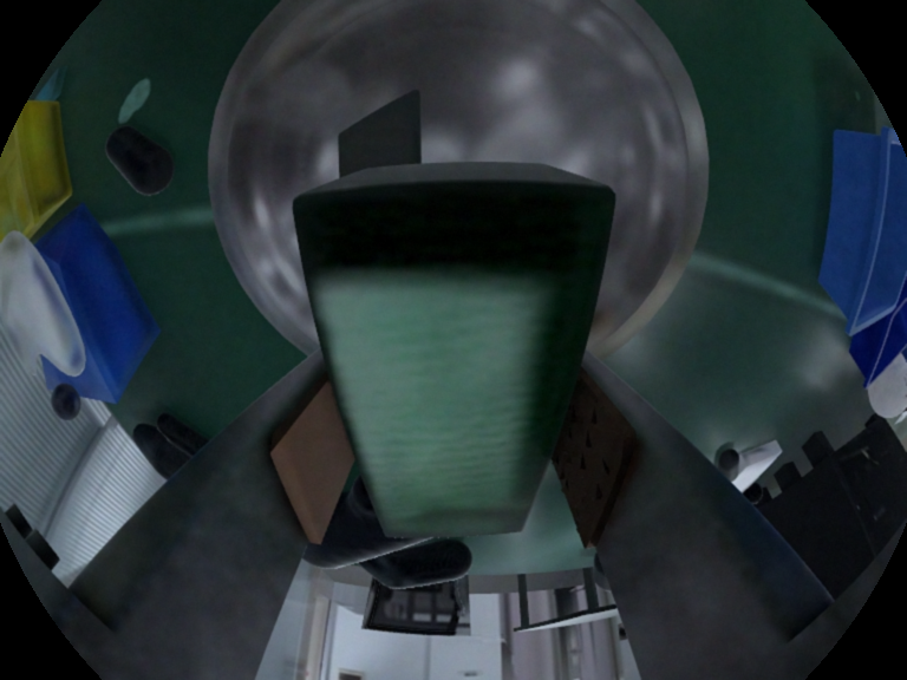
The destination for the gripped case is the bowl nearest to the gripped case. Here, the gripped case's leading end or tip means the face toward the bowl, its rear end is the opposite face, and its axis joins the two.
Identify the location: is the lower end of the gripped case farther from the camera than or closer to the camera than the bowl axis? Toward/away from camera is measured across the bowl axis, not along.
Farther
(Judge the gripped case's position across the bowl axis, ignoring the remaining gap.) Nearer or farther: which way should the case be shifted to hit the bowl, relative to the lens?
Nearer
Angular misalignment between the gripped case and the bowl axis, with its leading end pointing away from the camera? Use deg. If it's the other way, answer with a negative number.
4
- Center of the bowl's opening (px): [457, 206]
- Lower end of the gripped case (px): [454, 338]
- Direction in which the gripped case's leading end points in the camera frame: [0.01, -0.55, 0.83]
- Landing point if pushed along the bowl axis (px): [455, 292]
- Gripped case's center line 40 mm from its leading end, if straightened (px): [451, 451]
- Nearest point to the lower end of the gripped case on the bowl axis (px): [457, 234]
